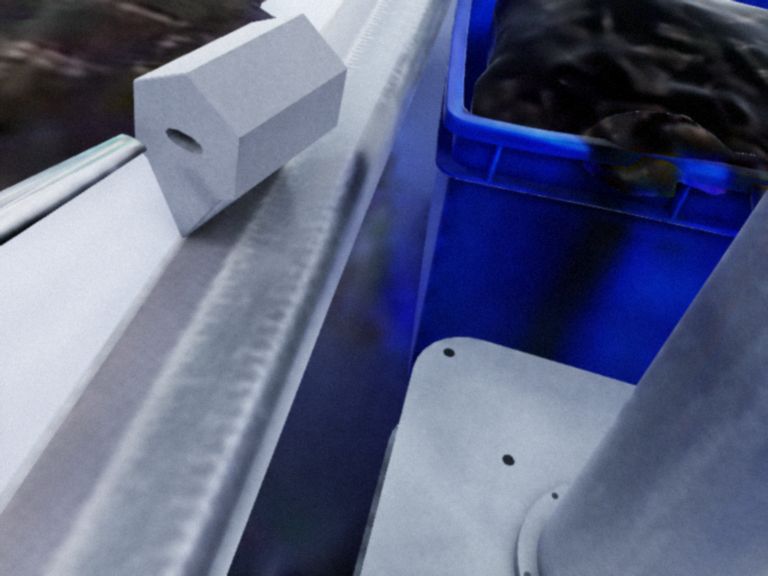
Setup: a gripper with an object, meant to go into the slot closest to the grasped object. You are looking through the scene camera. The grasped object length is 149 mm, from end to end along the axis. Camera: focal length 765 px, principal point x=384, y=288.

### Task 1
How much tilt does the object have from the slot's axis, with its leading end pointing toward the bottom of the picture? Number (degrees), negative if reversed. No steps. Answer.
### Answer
0

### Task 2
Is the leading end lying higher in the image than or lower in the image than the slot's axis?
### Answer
Higher

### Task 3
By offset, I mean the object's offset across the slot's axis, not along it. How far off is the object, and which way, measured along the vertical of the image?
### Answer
5.3 mm toward the top

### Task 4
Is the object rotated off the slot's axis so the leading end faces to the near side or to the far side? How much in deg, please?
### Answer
4° to the far side

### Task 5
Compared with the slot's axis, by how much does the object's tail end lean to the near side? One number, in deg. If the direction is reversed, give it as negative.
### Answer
+4

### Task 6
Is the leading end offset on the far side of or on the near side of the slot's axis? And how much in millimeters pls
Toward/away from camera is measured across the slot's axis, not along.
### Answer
5.5 mm to the far side

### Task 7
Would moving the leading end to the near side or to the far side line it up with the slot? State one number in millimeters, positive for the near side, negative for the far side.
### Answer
+5.5
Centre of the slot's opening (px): x=184, y=141
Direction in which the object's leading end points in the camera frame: [0.44, -0.52, 0.74]
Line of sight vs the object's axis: 50°
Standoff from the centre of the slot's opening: 7.3 mm
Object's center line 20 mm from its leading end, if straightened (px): x=66, y=180
